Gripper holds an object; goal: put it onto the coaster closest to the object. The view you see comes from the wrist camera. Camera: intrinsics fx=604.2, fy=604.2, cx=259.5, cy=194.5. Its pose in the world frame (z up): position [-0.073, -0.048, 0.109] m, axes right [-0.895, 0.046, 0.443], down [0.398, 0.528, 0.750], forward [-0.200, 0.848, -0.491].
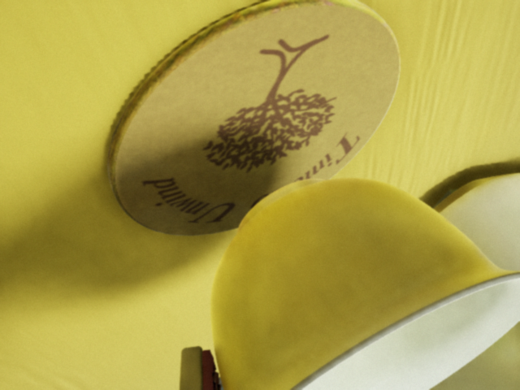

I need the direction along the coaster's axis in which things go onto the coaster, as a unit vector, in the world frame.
[0.00, 0.00, -1.00]
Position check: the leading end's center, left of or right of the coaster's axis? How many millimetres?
7.2 mm left
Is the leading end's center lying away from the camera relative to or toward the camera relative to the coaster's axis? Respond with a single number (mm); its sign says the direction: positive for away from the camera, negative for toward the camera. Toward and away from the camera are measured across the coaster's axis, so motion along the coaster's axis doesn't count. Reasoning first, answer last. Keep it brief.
Leading end at (286, 216), coaster at (265, 138)
Gap along the axis ≈ 24.4 mm
Pushed straight on, it lands at (250, 157)
Its miss has a component of 8.3 px away from the camera
Scale that way ≈ 1.75 px/mm
Offset = 8.3 / 1.75 = 4.7 mm
So: 4.7
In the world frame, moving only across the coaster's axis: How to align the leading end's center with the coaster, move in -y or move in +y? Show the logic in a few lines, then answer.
Move right ≈ 7.2 mm, along [-0.96, -0.27, 0.00]
Move away from the camera ≈ -4.7 mm, along [-0.27, 0.96, 0.00]
y: 7.2 × -0.27 + -4.7 × 0.96 = -6.5 mm
So: -y
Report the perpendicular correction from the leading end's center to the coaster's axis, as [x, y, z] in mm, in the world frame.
[-5.6, -6.5, 0.0]
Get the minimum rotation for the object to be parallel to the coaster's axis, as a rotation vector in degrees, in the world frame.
[-1, 0, 0]
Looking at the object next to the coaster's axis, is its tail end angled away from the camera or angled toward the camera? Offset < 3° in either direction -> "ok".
ok
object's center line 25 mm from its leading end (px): (328, 284)
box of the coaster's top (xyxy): [112, 1, 401, 236]
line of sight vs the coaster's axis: 56°
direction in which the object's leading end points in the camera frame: [-0.44, -0.74, 0.51]
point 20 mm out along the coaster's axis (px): (296, 186)
